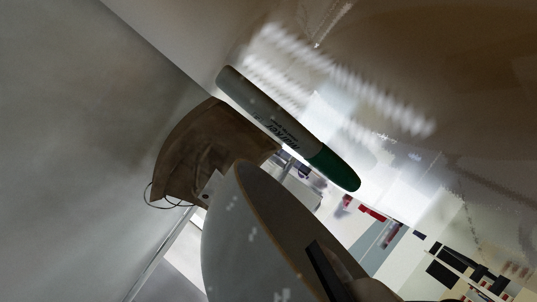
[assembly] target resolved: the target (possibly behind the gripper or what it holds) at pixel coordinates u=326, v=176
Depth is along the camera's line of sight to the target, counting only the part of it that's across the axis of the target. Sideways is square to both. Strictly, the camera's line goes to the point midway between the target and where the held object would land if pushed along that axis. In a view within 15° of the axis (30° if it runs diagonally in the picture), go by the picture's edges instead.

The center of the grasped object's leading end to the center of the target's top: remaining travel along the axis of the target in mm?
41.5 mm

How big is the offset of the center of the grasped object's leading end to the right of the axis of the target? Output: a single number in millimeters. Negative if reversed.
19.1

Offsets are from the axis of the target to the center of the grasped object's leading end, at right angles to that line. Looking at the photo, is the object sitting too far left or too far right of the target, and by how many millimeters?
Too far right, 19.1 mm

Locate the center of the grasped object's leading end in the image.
(316, 232)

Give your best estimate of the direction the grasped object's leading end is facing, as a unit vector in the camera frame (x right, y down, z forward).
[0.69, -0.72, -0.04]

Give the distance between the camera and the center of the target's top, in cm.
16.4 cm

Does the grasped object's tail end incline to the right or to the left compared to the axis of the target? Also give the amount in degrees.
Left, 7.8°

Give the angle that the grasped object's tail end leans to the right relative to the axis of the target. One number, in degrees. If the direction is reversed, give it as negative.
-7.8

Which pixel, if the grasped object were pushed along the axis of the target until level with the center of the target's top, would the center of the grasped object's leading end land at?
(347, 191)
